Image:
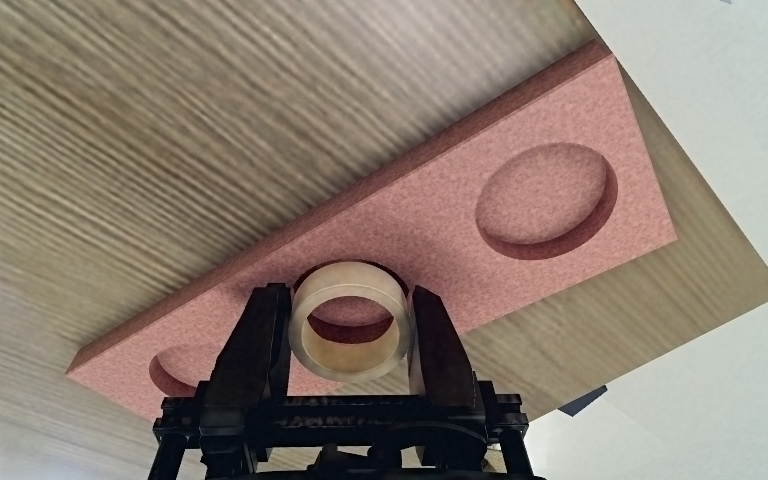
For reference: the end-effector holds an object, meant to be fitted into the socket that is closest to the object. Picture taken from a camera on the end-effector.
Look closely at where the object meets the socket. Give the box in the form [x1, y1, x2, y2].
[190, 150, 440, 400]
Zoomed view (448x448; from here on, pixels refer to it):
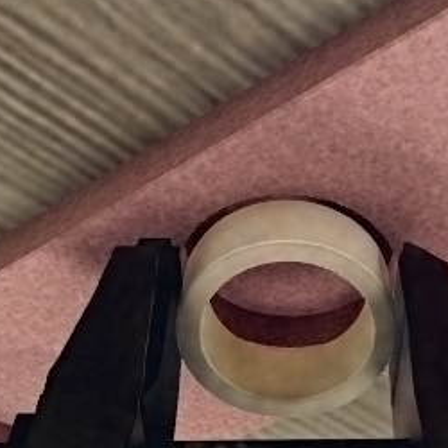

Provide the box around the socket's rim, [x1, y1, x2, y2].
[179, 195, 396, 346]

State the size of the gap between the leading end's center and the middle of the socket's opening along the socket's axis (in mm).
5.5 mm

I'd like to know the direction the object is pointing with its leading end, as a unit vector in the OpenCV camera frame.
[-0.06, -0.45, 0.89]

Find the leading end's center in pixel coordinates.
[287, 287]

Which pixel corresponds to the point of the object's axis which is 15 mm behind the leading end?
[287, 335]

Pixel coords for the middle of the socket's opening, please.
[288, 277]

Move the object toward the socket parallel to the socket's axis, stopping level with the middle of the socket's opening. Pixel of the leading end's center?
[288, 267]

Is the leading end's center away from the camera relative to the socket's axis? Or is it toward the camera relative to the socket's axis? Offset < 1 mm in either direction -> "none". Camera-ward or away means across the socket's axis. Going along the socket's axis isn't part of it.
Toward

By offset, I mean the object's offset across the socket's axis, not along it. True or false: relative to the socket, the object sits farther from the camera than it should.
False

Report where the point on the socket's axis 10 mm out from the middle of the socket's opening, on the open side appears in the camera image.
[287, 314]

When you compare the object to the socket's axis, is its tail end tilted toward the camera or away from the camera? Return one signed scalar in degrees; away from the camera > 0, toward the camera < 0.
-11

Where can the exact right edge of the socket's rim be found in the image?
[397, 279]
